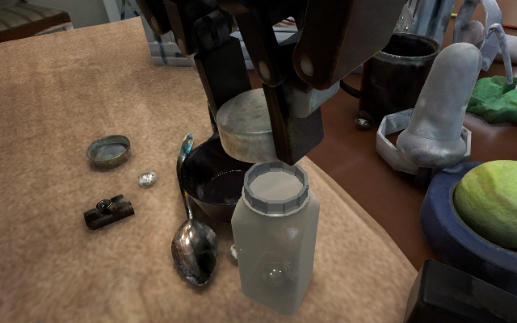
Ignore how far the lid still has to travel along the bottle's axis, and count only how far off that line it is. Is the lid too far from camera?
No
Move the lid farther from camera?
Yes
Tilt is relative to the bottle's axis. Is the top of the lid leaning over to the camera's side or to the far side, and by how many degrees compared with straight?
To the far side, 2 degrees.
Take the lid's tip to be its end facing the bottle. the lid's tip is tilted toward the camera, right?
yes
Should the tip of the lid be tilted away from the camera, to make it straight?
Yes
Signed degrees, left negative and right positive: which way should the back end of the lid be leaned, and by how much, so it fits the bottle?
+5°
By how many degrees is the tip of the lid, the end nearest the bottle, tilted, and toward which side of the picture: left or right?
5° to the right
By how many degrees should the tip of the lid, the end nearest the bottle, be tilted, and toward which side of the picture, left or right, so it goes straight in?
5° to the left
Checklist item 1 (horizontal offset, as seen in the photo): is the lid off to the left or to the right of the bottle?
Left
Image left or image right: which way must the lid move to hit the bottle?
Image right
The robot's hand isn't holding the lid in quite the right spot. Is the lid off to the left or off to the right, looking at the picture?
It's off to the left.
